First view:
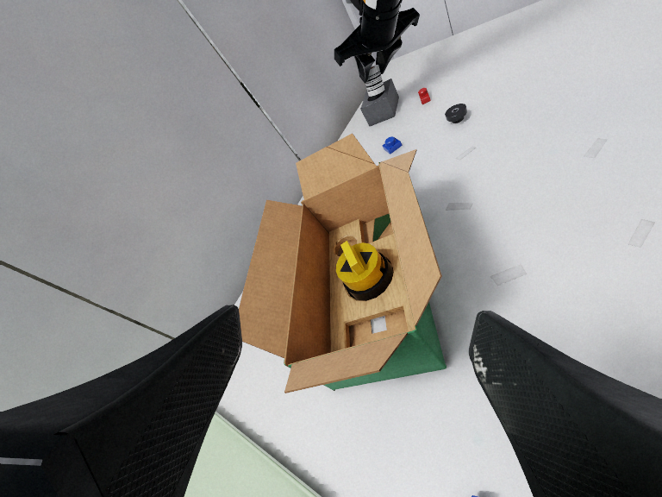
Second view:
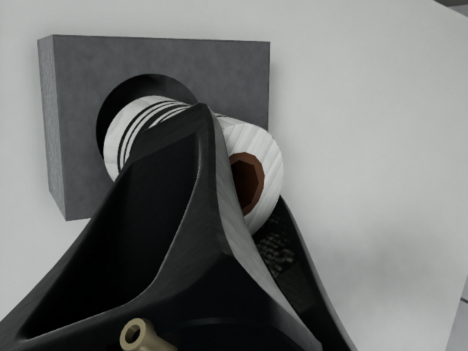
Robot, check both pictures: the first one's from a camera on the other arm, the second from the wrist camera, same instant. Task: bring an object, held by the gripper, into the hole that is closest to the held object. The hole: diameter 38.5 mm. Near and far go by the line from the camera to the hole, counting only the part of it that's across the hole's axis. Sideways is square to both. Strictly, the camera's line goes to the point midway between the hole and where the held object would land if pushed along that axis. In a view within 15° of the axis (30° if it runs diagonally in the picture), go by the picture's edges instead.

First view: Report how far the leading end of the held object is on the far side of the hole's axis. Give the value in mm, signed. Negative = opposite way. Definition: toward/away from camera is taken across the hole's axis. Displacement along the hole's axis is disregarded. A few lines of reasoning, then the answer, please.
The first view: leading end at (376, 92), hole at (375, 95)
The second view: leading end at (151, 146), hole at (153, 131)
Let g be the gap along the axis, d the offset away from the first view's camera, and s the offset to the right in the first view
s ≈ 3.3 mm
In the first view it looks 3.3 mm out along the axis: 0.93 g + 0.37 d = 3.3
In the second view it looks 5.0 mm across the axis (down is positive): -0.69 d + 0.72 s = 5.0
Solving: g = 5.1 mm, d = -3.8 mm
Final answer: -3.8
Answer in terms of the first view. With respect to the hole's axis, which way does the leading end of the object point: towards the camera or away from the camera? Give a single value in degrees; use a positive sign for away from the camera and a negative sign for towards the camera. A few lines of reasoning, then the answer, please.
If it were straight, the object would be seen about 69° from end-on
It's seen about 77° from end-on
Its rear end leans 77 - 69 = 8° away from the camera, so its leading end points towards the camera
Final answer: -8
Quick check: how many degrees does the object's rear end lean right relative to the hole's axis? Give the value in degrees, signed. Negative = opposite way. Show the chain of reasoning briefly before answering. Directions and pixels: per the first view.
Leading end at (376, 92)
30 mm back along its center line: (372, 77)
If it were straight, that would be at (370, 78)
The difference has a component of 2.6 px right
At about 0.54 px/mm, that's 2.6 / 0.54 = 4.8 mm
Its rear end leans asin(4.8 / 30) = 9° that way, so its leading end points left
Final answer: 9
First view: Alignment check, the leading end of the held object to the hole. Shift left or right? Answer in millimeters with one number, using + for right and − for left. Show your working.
Leading end at (376, 92), hole at (375, 95)
Gap along the axis ≈ 5.0 mm
Pushed straight in, it lands at (377, 94)
Its miss has a component of 1.7 px right
Scale that way ≈ 0.52 px/mm
Offset = 1.7 / 0.52 = 3.3 mm
Final answer: -3.3
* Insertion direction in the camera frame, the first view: [0.51, 0.57, 0.64]
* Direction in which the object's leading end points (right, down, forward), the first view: [0.37, 0.73, 0.58]
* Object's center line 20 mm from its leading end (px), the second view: (183, 162)
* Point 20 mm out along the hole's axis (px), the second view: (173, 139)
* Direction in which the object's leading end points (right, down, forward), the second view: [-0.62, -0.28, 0.74]
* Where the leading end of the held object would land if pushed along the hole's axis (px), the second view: (146, 144)
